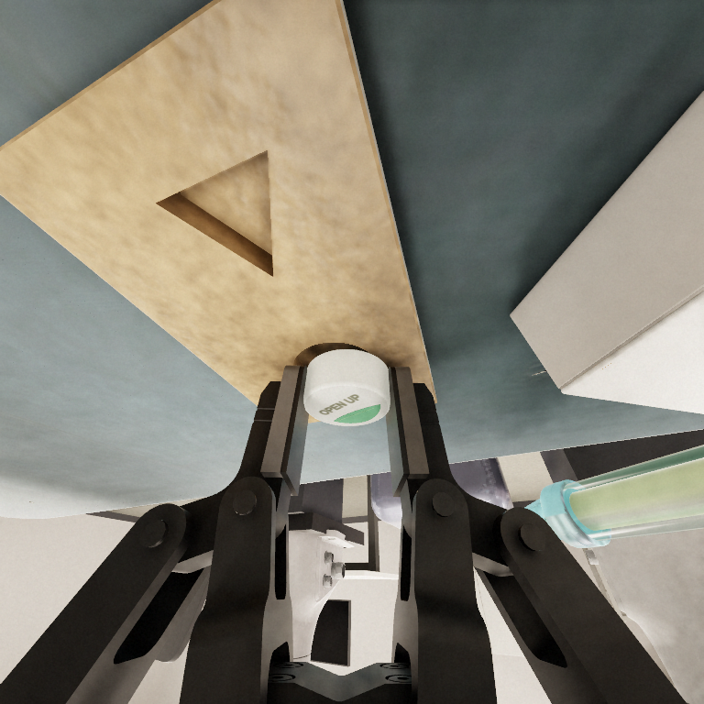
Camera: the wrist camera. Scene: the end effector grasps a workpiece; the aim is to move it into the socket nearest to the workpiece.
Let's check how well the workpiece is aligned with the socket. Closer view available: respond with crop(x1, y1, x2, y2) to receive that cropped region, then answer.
crop(280, 280, 470, 470)
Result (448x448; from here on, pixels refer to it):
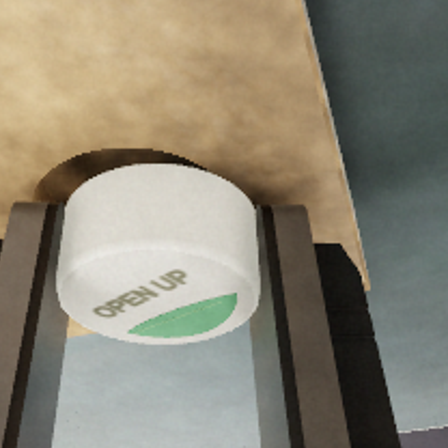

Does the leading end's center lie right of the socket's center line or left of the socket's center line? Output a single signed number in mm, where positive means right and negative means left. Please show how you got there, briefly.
Leading end at [160, 224], socket at [133, 216]
Gap along the axis ≈ 1.8 mm
Pushed straight in, it lands at [160, 215]
Its miss has a component of 27.0 px right
Scale that way ≈ 6.13 px/mm
Offset = 27.0 / 6.13 = 4.4 mm
Answer: 4.4

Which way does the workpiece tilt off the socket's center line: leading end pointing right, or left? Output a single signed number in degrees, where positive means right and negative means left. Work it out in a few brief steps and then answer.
Leading end at [160, 224]
10 mm back along its center line: [158, 279]
If it were straight, that would be at [158, 278]
The difference has a component of 0.3 px left
At about 6.62 px/mm, that's 0.3 / 6.62 = 0.0 mm
Its rear end leans asin(0.0 / 10) = 0° that way
Answer: 0

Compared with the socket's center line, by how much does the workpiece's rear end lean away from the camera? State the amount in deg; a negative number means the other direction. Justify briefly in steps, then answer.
If it were straight, the workpiece would be seen about 54° from end-on
It's seen about 55° from end-on
Its rear end leans 55 - 54 = 1° away from the camera, so its leading end points towards the camera
Answer: 1
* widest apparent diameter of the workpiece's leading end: 193 px
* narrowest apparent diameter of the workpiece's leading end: 111 px
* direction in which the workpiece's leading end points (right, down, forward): [0.02, -0.77, 0.64]
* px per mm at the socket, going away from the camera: 3.7
